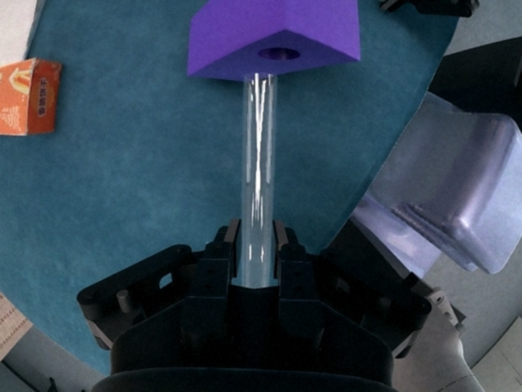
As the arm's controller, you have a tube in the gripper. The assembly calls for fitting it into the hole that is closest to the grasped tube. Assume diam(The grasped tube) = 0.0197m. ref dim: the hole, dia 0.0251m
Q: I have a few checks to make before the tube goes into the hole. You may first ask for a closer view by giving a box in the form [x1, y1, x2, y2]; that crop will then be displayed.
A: [140, 0, 340, 200]
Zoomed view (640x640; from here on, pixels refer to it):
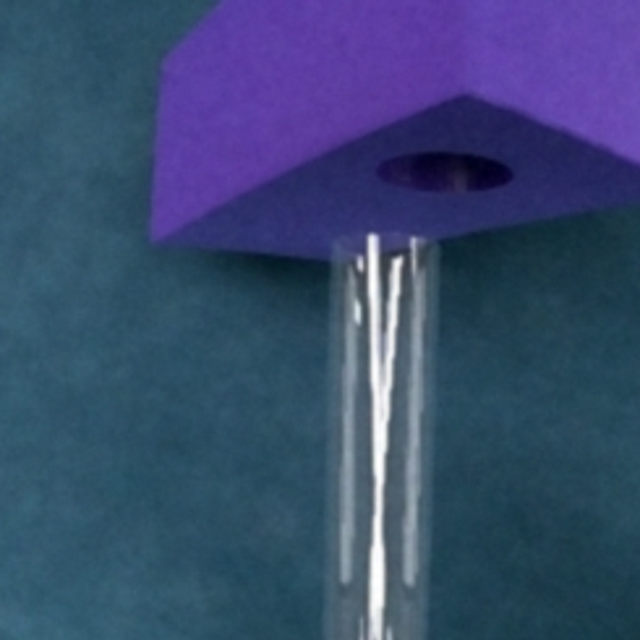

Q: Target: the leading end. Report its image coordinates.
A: (385, 244)

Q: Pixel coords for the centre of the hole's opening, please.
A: (444, 173)

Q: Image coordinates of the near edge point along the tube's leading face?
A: (384, 231)

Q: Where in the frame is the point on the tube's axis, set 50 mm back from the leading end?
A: (378, 512)

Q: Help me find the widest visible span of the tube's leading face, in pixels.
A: 108 px

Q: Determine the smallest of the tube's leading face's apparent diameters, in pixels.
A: 25 px

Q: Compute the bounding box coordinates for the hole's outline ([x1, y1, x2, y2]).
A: [374, 152, 513, 192]

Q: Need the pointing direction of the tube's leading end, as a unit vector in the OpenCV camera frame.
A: [0.03, -0.97, -0.25]

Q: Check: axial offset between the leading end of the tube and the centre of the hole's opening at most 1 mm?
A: no

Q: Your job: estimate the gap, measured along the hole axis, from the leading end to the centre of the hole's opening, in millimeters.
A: 13.4 mm

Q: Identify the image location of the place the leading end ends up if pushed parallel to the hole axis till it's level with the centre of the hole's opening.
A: (387, 176)

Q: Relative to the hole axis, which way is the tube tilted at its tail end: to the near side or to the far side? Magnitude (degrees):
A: near side, 2°

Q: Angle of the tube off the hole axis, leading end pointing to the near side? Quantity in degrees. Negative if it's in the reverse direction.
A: -2

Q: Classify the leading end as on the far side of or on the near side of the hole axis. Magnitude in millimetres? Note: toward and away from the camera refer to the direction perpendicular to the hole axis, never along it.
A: far side, 2.7 mm

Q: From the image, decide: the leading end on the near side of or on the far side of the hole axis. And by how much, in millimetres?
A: far side, 2.7 mm

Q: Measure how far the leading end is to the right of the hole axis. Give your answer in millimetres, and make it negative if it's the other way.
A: -10.2
